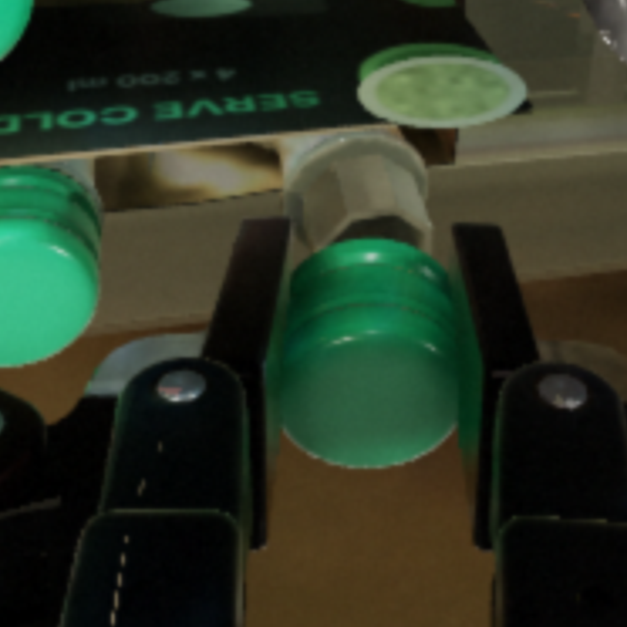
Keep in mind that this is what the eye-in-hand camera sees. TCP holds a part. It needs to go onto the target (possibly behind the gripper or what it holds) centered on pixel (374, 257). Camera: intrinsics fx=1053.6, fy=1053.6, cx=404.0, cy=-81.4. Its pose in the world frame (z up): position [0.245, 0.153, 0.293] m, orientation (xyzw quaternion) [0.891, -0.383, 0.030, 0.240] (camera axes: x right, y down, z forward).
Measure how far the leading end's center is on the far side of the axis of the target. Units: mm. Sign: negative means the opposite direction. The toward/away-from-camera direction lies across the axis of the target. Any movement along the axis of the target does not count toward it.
-8

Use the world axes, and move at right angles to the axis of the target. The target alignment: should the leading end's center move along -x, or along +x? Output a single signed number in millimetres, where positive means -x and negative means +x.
2

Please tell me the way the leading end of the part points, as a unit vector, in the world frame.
[0.15, -0.14, -0.98]

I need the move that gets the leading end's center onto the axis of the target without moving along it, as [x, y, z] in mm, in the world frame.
[-1.9, -8.6, 0.0]

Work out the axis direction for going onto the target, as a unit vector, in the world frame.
[0.00, 0.00, -1.00]

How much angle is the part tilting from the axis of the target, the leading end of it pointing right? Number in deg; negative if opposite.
12

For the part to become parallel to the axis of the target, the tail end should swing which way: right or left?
right

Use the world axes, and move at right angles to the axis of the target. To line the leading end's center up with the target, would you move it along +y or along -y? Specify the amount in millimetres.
-y, 9 mm
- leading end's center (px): (368, 305)
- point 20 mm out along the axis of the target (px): (404, 354)
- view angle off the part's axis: 45 degrees
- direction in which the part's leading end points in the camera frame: [-0.03, -0.42, 0.91]
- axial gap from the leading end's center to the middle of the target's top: 17 mm
